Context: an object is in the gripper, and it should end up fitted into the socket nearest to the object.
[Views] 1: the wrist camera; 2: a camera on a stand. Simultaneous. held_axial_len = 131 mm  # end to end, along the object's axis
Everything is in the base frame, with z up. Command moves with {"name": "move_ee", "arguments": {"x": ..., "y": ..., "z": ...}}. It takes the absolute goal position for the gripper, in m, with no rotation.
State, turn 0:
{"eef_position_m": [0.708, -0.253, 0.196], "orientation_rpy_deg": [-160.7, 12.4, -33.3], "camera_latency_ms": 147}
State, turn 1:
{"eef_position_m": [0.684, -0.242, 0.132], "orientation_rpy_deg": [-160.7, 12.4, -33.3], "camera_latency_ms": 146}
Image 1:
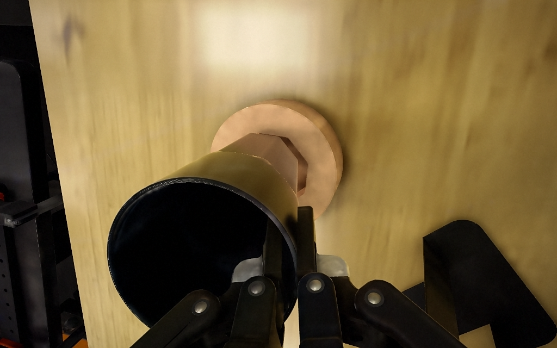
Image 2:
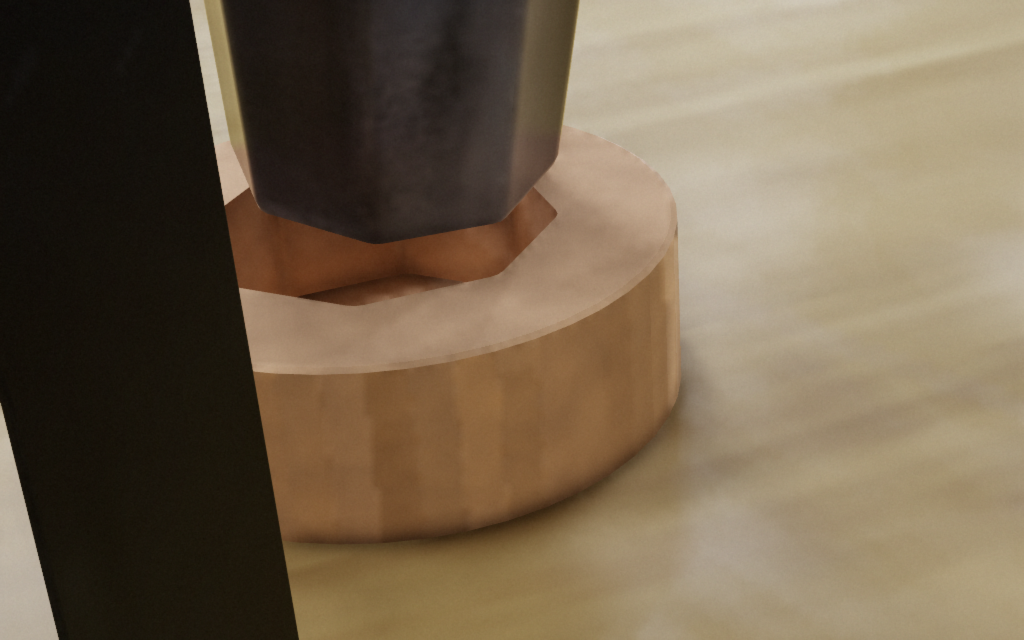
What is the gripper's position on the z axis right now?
0.132 m

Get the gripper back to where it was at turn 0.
{"name": "move_ee", "arguments": {"x": 0.708, "y": -0.253, "z": 0.196}}
